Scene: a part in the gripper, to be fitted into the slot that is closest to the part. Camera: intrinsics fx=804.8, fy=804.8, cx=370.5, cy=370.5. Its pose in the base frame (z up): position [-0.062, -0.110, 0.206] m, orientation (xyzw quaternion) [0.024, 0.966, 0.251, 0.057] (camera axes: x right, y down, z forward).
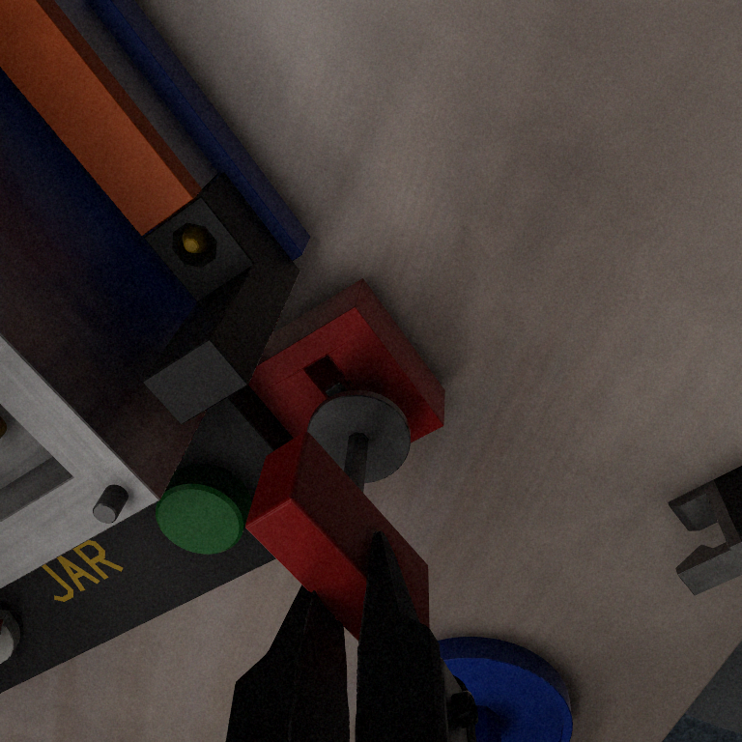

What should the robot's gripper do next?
Swing the part's tail end 2° to the left and 3° further from the camera, pivoting on its leading end. Roll it 2° clockwise, as seen from its tail end. Shift the part 4.8 mm to the left. Then push it straight in.
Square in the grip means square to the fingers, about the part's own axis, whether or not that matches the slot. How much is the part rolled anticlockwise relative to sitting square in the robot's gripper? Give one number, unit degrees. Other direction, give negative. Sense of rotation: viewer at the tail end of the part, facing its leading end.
13
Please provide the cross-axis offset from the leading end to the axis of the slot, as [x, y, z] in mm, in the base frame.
[4.6, -1.4, 0.0]
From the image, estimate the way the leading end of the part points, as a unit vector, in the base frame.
[0.05, 0.03, -1.00]
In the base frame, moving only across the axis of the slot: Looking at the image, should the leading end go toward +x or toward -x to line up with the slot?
+x
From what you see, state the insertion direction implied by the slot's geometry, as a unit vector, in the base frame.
[0.00, 0.00, -1.00]
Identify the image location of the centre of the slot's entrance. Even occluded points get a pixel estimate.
(345, 399)
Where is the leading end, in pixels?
(361, 410)
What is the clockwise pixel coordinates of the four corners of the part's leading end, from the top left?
(327, 383), (341, 374), (394, 437), (381, 445)
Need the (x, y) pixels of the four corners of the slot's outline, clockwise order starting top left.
(304, 368), (327, 355), (385, 429), (362, 441)
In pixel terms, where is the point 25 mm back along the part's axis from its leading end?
(355, 463)
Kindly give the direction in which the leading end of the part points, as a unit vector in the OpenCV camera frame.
[0.05, -0.46, 0.89]
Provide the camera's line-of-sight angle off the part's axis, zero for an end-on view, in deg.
30
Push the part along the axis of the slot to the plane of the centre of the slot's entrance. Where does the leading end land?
(363, 403)
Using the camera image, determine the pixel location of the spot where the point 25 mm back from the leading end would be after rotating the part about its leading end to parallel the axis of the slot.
(350, 466)
